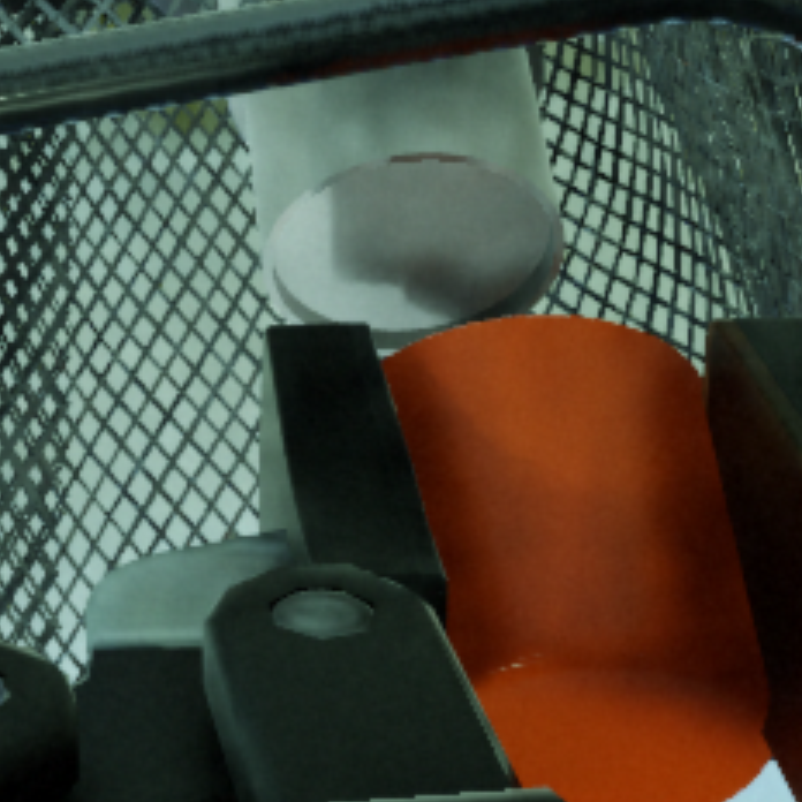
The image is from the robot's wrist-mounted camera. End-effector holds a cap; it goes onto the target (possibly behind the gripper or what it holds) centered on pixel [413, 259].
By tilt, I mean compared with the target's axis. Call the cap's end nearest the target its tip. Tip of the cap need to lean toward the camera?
No
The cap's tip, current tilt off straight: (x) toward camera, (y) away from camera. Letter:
x
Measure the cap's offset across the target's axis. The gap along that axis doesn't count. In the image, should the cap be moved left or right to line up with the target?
Left
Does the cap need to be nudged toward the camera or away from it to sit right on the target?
Away from it
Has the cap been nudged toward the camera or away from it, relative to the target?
Toward it
